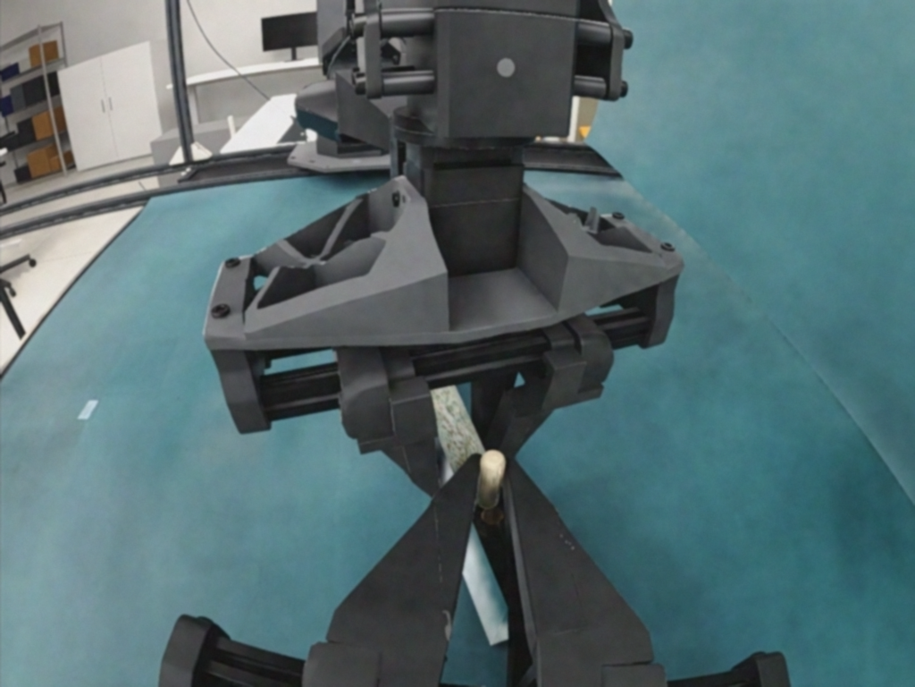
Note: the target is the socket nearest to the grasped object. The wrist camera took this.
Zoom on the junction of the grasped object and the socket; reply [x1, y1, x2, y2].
[440, 420, 560, 540]
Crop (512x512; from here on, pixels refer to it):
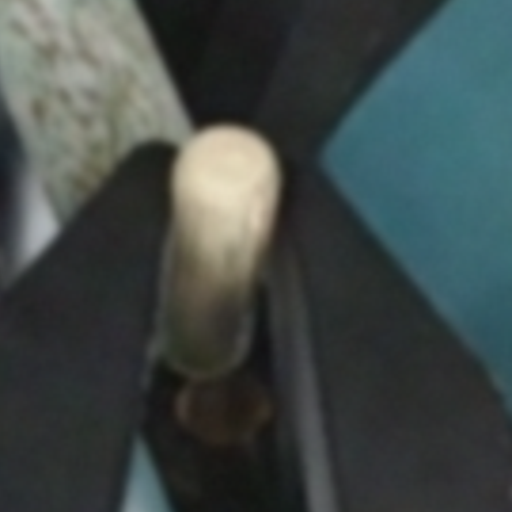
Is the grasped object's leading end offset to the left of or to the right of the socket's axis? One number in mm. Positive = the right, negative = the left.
-2.9
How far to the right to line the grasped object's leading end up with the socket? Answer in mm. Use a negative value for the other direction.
2.9
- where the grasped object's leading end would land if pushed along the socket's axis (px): (198, 359)
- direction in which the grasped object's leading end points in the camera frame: [-0.05, 0.83, 0.55]
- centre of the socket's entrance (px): (224, 402)
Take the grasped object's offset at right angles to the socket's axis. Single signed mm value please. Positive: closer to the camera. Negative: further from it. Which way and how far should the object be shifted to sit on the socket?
3.8
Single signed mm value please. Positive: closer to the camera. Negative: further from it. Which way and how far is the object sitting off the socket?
-3.8
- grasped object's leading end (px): (199, 350)
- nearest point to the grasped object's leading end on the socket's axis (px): (226, 393)
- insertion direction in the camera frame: [-0.04, 0.78, 0.63]
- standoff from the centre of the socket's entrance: 1.5 mm
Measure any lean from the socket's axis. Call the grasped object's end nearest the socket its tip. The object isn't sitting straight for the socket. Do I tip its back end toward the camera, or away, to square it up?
Toward
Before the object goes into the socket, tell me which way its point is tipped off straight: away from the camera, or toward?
Toward
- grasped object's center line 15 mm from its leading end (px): (217, 237)
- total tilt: 6 degrees
